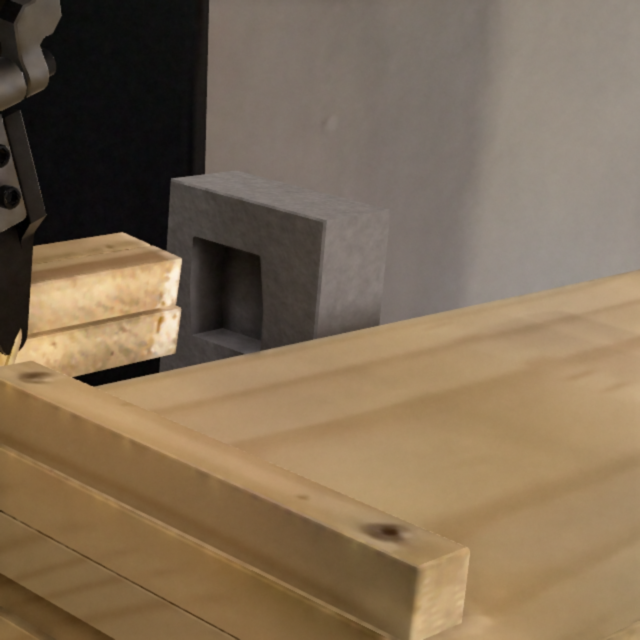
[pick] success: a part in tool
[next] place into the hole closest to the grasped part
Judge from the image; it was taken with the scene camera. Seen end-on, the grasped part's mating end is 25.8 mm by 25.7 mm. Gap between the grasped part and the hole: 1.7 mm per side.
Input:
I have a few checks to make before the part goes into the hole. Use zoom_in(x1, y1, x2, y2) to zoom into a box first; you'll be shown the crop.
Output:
zoom_in(20, 130, 390, 500)
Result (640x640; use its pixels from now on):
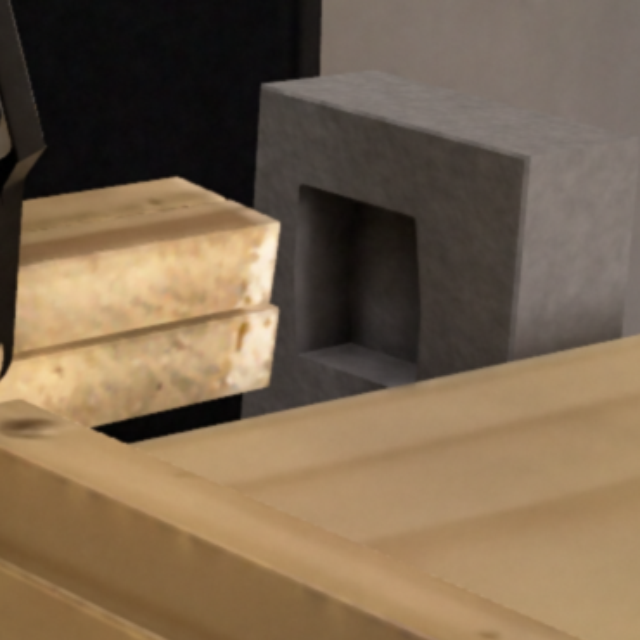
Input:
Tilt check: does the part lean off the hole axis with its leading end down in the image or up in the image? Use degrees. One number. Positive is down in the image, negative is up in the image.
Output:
0
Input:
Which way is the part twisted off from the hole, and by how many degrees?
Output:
Clockwise, 5°
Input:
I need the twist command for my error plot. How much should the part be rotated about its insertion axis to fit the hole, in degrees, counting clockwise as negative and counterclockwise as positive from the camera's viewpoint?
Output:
5°
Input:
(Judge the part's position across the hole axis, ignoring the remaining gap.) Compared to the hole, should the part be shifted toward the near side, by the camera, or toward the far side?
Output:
Toward the far side, 5.1 mm.
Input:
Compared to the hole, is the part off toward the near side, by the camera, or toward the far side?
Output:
Toward the near side, 5.1 mm.
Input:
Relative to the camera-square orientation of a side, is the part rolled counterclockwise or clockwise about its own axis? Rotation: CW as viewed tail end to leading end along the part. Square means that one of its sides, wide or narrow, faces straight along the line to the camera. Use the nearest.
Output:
Clockwise
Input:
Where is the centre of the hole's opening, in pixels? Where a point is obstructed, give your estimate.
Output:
(356, 288)
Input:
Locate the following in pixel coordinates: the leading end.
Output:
(225, 279)
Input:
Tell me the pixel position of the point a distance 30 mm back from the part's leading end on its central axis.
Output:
(75, 308)
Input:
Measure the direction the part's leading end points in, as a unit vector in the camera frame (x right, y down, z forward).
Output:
[0.65, -0.15, 0.74]
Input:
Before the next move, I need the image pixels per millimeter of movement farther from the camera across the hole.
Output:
4.3
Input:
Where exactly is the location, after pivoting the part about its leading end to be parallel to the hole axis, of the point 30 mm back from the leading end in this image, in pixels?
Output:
(74, 308)
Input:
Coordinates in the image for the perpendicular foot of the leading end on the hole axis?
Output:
(210, 318)
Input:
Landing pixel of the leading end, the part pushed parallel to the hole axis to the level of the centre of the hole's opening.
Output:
(371, 251)
